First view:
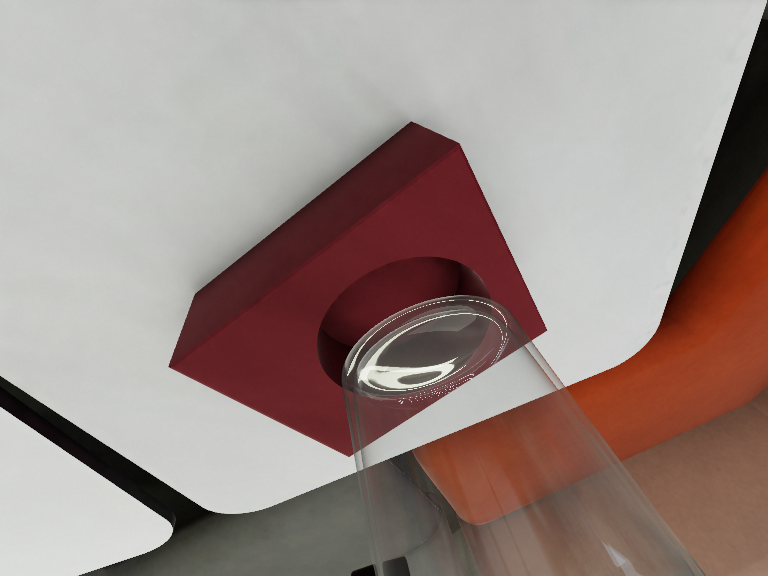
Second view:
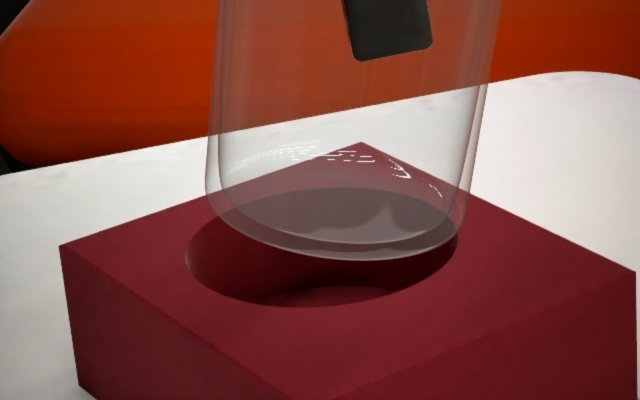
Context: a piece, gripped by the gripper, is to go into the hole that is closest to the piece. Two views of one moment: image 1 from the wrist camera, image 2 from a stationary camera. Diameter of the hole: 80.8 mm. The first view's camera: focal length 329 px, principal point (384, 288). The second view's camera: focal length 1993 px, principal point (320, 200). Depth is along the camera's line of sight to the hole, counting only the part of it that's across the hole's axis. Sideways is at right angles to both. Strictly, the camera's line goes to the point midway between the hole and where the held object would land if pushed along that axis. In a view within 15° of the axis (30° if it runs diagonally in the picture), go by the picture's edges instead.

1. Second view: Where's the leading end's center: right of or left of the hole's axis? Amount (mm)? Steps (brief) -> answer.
Leading end at (333, 209), hole at (321, 243)
Gap along the axis ≈ 7.9 mm
Pushed straight in, it lands at (335, 233)
Its miss has a component of 15.1 px right
Scale that way ≈ 3.36 px/mm
Offset = 15.1 / 3.36 = 4.5 mm
So: 4.5 mm right
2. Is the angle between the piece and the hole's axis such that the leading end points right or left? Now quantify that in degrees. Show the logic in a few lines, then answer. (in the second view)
Leading end at (333, 209)
30 mm back along its center line: (345, 116)
If it were straight, that would be at (326, 116)
The difference has a component of 18.7 px right
At about 3.44 px/mm, that's 18.7 / 3.44 = 5.4 mm
Its rear end leans asin(5.4 / 30) = 10° that way, so its leading end points left
So: 10 degrees left
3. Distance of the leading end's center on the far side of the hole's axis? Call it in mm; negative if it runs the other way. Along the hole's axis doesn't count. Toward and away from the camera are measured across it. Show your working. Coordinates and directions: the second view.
The second view: leading end at (333, 209), hole at (321, 243)
The first view: leading end at (427, 353), hole at (408, 336)
Let g be the gap along the axis, d the offset away from the second view's camera, and s the offset to the right in the second view
s ≈ 4.5 mm
In the second view it looks 9.8 mm out along the axis: 0.9 g + 0.43 d = 9.8
In the first view it looks 4.4 mm across the axis (right is positive): 0.94 d - 0.34 s = 4.4
Solving: g = 7.9 mm, d = 6.3 mm
So: 6.3
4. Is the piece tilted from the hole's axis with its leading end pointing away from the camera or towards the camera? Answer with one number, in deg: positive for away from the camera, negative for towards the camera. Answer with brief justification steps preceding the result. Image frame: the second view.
Leading end at (333, 209)
30 mm back along its center line: (345, 116)
If it were straight, that would be at (326, 116)
The difference has a component of 0.2 px away from the camera
At about 1.29 px/mm, that's 0.2 / 1.29 = 0.2 mm
Its rear end leans asin(0.2 / 30) = 0° that way
So: 0
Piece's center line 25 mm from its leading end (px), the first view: (449, 406)
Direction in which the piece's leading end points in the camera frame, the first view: [-0.26, -0.69, 0.68]
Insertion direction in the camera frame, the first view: [-0.25, -0.55, 0.80]
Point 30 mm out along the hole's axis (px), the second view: (313, 150)
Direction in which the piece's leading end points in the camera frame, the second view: [-0.11, 0.91, 0.40]
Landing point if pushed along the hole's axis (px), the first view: (421, 341)
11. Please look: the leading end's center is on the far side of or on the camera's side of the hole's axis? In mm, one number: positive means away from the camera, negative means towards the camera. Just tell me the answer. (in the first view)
6.4
